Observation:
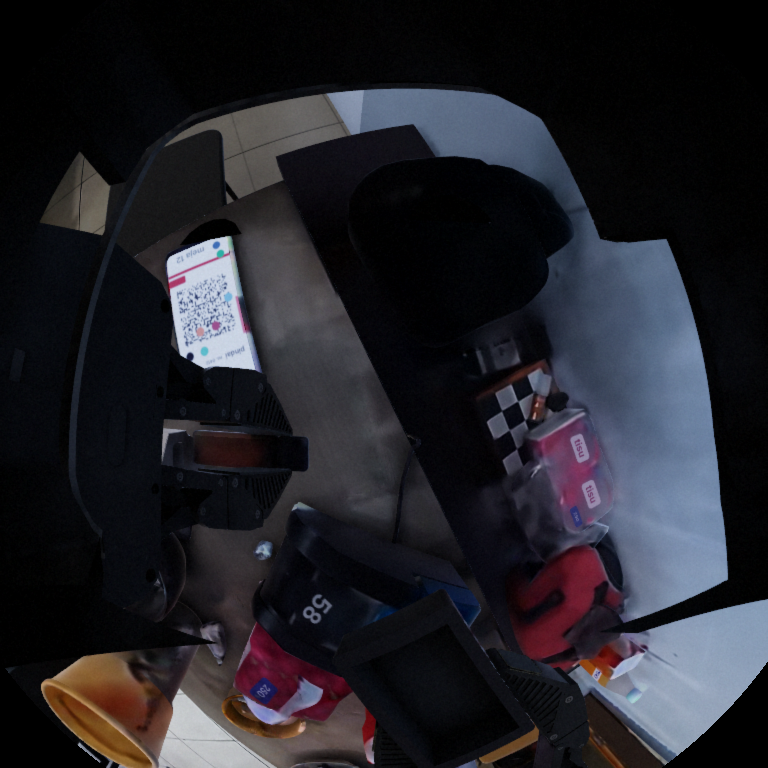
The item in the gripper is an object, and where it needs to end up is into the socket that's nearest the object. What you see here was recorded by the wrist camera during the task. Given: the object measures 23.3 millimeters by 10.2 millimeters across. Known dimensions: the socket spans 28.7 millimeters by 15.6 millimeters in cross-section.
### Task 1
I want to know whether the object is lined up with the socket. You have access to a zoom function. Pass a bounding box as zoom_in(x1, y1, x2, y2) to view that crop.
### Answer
zoom_in(140, 350, 330, 540)
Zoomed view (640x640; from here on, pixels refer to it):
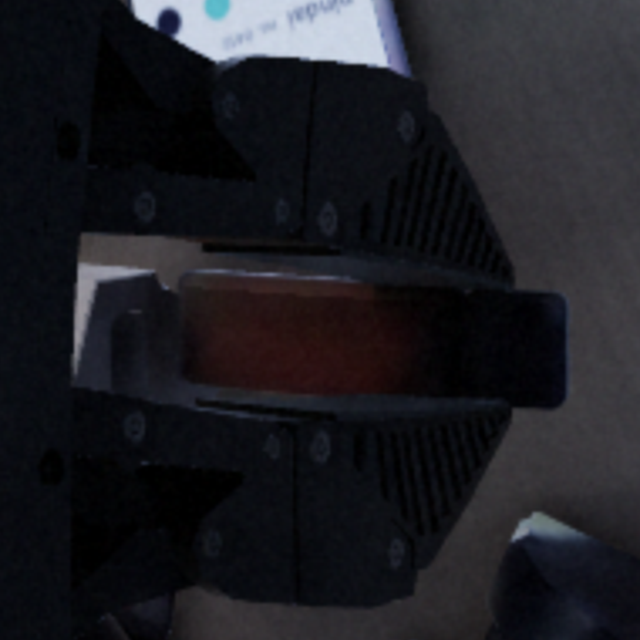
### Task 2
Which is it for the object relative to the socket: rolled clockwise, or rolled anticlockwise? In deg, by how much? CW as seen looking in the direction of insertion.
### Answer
clockwise, 1 deg
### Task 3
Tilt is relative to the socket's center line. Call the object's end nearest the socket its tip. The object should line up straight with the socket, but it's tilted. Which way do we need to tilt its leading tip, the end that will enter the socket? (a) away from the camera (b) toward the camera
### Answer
b
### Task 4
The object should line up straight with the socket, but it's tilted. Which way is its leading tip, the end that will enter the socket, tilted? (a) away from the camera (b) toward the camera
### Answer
a
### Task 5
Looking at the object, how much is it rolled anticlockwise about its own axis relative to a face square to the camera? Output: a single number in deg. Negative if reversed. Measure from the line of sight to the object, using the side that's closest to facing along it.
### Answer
8
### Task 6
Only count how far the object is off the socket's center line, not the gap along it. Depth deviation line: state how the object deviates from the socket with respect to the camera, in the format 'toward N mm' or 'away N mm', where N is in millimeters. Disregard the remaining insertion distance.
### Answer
away 14.1 mm
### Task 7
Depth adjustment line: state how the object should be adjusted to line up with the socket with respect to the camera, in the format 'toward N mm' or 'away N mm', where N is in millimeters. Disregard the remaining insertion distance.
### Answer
toward 14.1 mm
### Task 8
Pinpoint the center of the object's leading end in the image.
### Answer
(184, 325)
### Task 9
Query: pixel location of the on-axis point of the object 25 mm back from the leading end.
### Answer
(291, 334)
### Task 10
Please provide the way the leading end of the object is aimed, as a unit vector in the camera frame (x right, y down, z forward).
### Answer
[-1.00, -0.02, -0.07]
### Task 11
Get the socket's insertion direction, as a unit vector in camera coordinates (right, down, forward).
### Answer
[-0.99, -0.04, -0.12]
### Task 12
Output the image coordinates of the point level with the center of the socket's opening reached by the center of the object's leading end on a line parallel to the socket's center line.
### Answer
(165, 324)
